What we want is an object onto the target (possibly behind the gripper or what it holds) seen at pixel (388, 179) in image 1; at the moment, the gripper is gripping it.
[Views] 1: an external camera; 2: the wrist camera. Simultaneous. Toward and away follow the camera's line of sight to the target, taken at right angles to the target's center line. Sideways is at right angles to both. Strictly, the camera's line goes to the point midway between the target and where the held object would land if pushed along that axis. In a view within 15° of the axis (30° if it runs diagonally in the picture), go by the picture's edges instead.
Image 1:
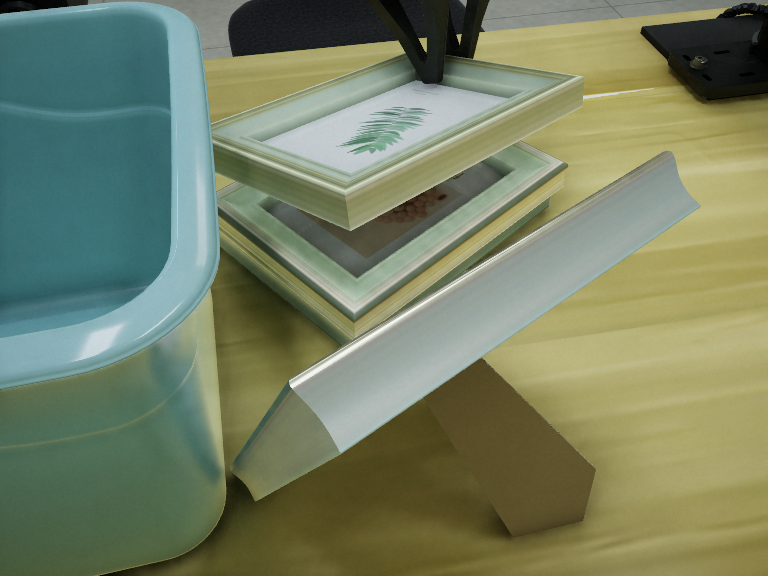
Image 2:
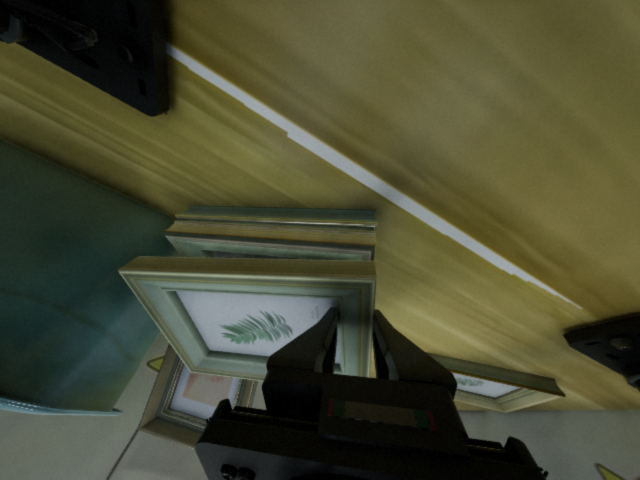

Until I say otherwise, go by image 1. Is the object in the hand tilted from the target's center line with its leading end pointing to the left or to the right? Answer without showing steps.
right
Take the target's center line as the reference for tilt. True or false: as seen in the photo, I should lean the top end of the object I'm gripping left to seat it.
False
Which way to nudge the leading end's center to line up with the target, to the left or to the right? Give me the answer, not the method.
left
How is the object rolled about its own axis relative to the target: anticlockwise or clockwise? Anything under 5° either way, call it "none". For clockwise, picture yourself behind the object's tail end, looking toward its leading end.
none
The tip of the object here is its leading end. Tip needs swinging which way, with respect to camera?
Away from the camera.
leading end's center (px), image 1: [390, 135]
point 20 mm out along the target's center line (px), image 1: [388, 153]
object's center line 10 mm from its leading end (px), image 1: [389, 119]
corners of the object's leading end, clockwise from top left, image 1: [193, 163], [415, 75], [582, 107], [350, 231]
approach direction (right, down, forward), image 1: [0.02, 0.69, 0.72]
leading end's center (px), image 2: [264, 320]
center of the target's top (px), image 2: [276, 290]
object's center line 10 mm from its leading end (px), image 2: [260, 329]
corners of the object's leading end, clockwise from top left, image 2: [138, 255], [374, 260], [367, 373], [201, 355]
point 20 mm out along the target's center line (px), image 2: [268, 307]
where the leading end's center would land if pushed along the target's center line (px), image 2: [277, 290]
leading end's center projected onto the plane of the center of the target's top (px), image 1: [391, 178]
